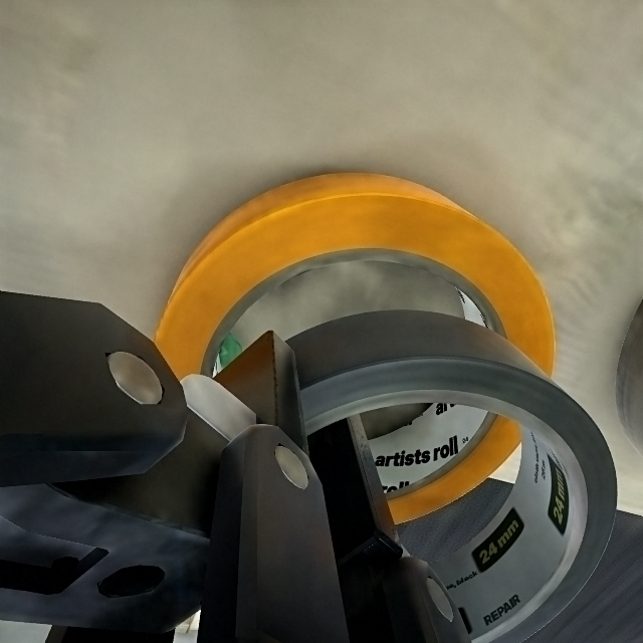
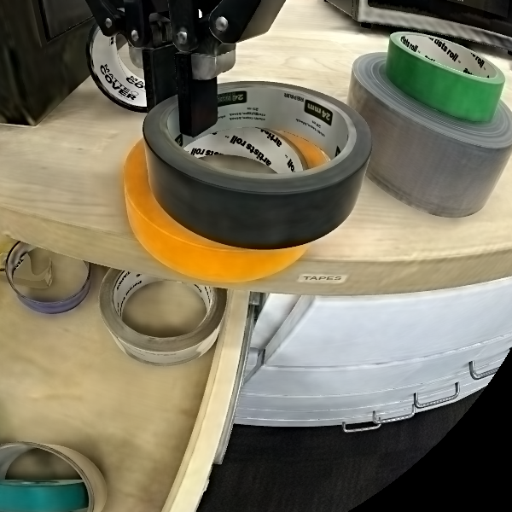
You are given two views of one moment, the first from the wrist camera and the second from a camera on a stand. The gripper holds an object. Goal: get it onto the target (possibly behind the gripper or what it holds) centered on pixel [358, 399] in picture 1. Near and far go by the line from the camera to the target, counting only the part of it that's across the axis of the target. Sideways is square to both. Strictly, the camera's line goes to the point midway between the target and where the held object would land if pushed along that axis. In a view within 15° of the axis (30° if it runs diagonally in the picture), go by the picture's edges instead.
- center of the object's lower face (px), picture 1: [382, 474]
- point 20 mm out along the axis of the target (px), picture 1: [372, 454]
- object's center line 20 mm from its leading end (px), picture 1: [401, 536]
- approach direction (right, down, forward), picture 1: [-0.09, -0.47, 0.88]
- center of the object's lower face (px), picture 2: [255, 168]
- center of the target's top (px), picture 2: [229, 162]
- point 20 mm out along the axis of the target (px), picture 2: [231, 127]
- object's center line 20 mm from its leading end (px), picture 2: [258, 127]
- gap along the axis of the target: 9 mm
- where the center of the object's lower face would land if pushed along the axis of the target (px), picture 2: [252, 184]
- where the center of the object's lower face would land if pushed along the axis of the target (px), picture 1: [375, 449]
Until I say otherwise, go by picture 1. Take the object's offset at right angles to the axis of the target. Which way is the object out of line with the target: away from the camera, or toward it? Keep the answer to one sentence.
It is out of line away from the camera.
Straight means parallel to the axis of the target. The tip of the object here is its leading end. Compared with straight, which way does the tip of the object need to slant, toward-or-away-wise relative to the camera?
Toward the camera
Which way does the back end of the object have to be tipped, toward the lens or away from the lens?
Away from the lens
